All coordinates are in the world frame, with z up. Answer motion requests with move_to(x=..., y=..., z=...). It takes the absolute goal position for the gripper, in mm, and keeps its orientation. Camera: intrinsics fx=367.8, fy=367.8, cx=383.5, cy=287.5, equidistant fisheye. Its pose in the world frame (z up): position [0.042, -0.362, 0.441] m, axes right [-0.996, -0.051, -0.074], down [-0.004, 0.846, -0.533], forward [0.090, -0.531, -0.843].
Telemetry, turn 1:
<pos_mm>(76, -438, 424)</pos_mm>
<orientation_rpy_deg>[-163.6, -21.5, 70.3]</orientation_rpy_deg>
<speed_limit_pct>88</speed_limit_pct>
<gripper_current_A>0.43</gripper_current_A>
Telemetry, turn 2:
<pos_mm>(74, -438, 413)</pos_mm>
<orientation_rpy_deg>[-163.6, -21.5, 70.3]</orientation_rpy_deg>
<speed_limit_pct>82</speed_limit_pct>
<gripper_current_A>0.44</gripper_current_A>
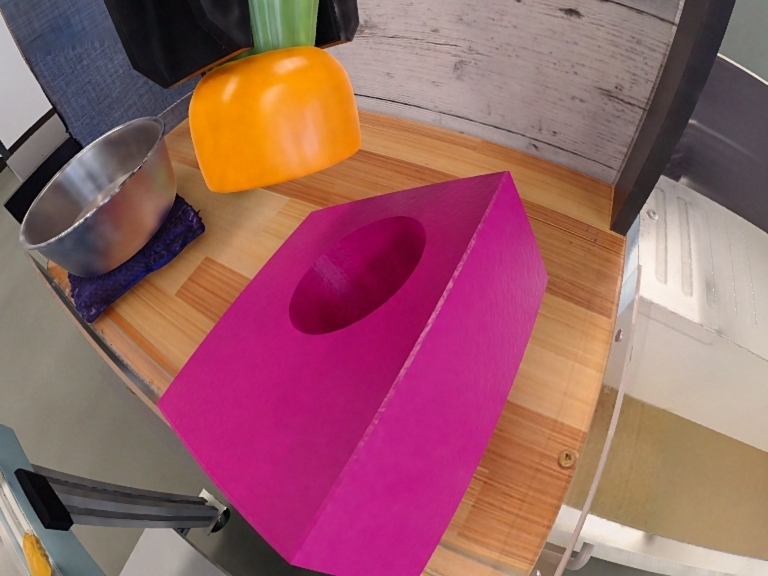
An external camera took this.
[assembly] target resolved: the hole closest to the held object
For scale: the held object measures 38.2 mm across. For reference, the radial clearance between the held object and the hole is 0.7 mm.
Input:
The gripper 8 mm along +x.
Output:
move_to(x=82, y=-438, z=413)
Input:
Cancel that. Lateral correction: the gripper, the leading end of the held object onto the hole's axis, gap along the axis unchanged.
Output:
move_to(x=72, y=-430, z=417)
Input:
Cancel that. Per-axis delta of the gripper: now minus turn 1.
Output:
(-2, 0, -11)
